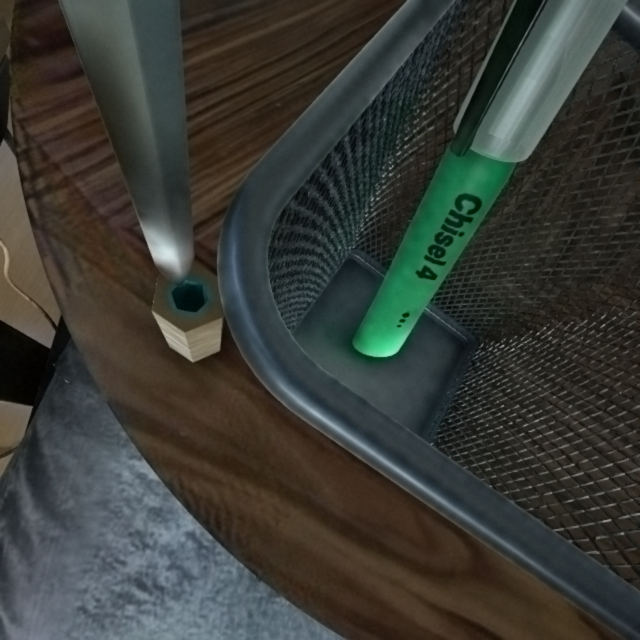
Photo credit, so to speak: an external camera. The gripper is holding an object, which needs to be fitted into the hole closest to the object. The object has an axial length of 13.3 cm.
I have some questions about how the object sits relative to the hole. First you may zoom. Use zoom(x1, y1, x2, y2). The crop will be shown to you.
zoom(120, 180, 260, 320)
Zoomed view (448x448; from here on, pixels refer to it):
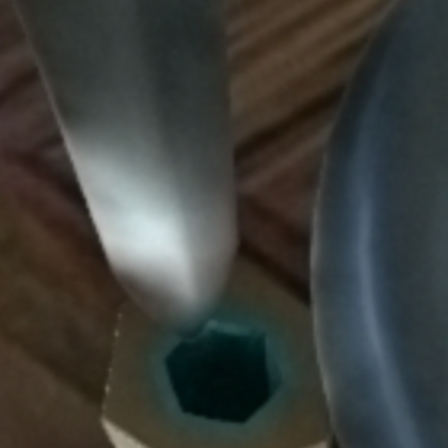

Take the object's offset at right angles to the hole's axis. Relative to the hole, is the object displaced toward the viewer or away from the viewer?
Away from the viewer

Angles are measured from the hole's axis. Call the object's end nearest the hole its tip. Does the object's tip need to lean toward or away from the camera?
It needs to lean toward the camera.
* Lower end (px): (188, 331)
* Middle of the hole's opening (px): (224, 371)
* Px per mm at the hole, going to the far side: 11.4
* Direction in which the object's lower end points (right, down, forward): [-0.29, 0.19, 0.94]
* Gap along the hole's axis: 2 mm
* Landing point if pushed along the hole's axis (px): (190, 341)
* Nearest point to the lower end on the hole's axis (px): (222, 362)
